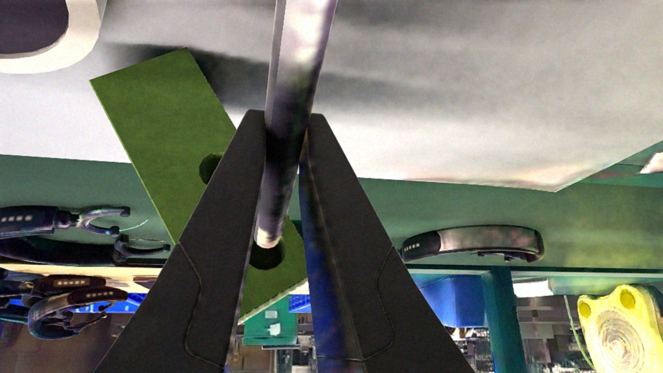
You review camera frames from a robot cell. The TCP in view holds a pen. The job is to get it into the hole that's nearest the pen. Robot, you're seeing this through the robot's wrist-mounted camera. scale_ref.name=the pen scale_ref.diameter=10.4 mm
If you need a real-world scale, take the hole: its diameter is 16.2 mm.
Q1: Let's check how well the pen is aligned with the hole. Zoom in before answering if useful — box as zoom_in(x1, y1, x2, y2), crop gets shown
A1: zoom_in(210, 180, 310, 280)
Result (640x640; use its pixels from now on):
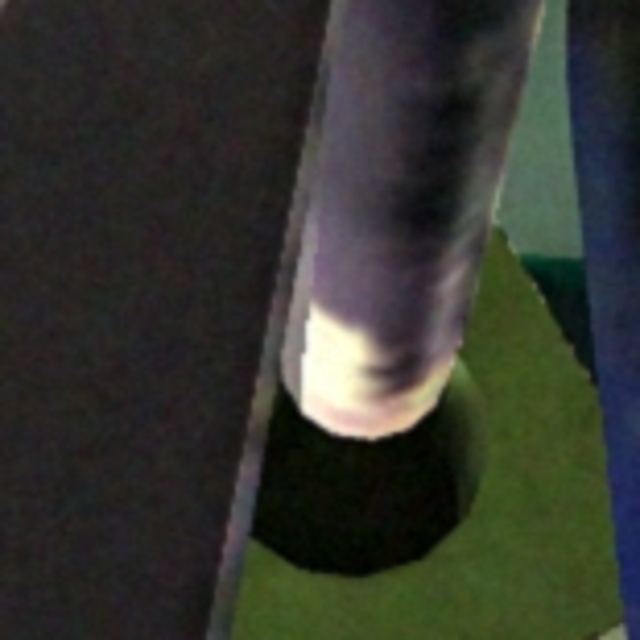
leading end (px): (365, 364)
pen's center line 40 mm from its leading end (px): (418, 48)
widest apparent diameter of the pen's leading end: 169 px
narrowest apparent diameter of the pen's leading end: 157 px
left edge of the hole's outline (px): (214, 434)
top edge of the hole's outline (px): (361, 308)
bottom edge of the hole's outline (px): (345, 578)
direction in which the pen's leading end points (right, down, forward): [-0.19, 0.45, 0.87]
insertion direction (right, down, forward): [-0.19, 0.36, 0.91]

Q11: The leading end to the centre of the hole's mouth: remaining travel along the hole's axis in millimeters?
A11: Hard to tell from nearly end-on: probably 4 to 21 mm. A side view would settle it.
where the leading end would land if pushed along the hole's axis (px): (358, 397)
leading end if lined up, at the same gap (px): (360, 409)
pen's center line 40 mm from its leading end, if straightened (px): (410, 134)

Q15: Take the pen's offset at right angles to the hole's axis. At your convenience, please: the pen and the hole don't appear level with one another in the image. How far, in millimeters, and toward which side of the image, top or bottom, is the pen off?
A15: Toward the top, 3 mm

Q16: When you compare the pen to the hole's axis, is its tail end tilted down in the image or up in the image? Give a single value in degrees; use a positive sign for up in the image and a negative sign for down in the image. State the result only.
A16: 6

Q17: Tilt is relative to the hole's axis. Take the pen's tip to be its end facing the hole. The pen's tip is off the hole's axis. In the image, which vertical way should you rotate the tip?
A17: Up
